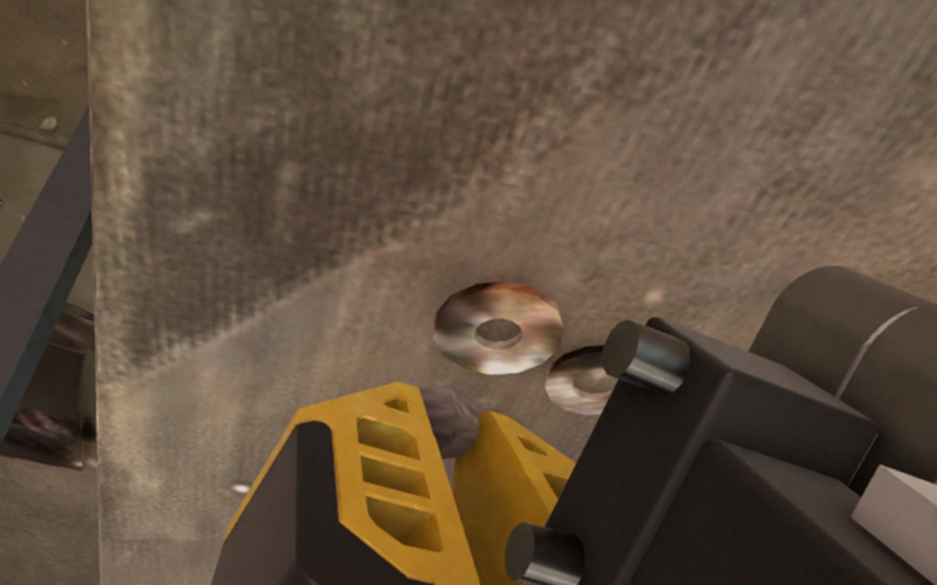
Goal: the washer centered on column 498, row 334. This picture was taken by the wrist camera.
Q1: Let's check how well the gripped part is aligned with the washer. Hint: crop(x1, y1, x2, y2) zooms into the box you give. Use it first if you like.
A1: crop(250, 80, 670, 500)
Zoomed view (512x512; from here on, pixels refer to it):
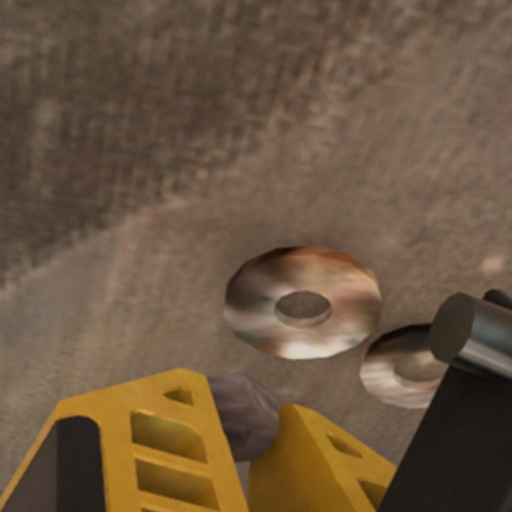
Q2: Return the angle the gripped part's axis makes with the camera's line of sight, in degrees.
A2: 51°
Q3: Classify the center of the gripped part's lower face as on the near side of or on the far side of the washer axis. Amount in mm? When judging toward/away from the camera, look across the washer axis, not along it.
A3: 0 mm
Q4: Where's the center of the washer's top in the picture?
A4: [303, 310]
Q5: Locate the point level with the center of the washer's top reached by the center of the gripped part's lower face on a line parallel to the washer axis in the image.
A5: [228, 308]
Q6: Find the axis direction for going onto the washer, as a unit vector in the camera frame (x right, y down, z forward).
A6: [0.00, -0.74, 0.68]
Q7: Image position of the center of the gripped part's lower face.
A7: [226, 403]
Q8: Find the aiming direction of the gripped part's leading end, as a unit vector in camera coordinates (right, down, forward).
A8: [-0.05, -0.68, 0.74]
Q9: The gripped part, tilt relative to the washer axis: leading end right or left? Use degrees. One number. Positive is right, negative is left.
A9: -3
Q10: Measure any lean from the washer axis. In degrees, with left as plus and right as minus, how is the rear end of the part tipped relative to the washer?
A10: -3°
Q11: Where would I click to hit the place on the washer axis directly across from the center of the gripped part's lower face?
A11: [306, 404]
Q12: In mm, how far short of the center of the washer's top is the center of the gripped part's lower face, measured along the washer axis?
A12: 21 mm
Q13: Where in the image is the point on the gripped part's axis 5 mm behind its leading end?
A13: [226, 427]
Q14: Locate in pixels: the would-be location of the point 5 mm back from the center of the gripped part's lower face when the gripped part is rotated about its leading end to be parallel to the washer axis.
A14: [225, 428]
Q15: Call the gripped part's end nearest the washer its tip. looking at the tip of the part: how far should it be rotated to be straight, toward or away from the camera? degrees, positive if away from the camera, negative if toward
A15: -5°
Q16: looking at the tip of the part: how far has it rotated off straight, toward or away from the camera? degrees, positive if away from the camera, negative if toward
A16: +5°
